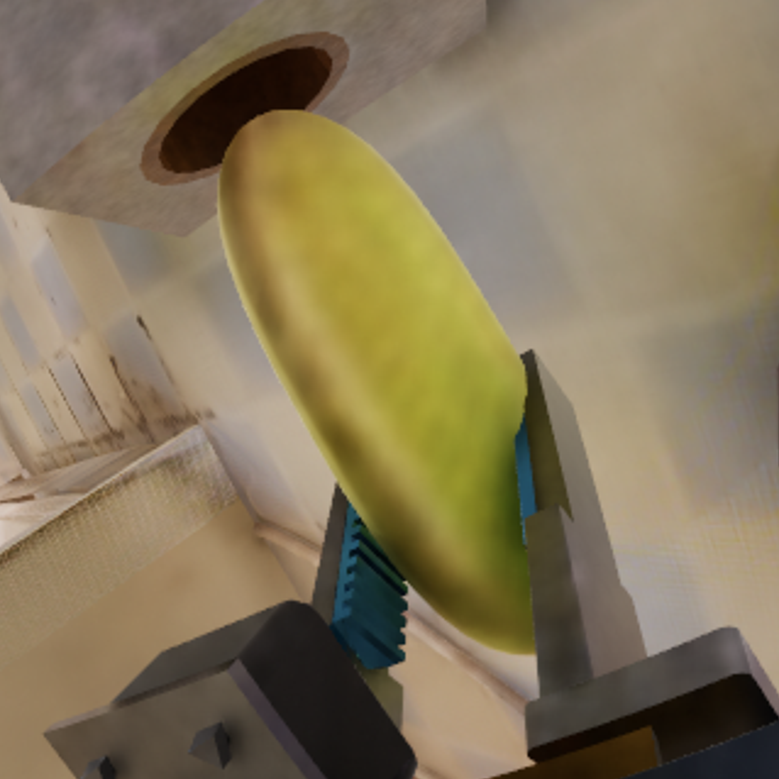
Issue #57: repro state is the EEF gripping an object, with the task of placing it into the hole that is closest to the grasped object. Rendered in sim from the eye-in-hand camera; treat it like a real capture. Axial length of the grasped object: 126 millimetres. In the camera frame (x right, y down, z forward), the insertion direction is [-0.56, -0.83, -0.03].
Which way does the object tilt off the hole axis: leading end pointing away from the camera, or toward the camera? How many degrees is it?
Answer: away, 4.9°
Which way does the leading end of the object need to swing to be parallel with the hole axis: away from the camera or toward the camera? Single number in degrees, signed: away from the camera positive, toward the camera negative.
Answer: -4.9
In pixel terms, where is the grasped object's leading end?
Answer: (259, 123)
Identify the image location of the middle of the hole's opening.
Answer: (247, 112)
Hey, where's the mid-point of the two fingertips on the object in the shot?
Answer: (455, 431)
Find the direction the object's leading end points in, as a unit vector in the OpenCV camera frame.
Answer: [-0.49, -0.87, 0.06]
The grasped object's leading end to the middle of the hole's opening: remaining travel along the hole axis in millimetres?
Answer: 3.5 mm
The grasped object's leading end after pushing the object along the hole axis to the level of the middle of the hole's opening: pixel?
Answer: (251, 111)
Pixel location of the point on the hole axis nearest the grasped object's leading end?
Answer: (255, 125)
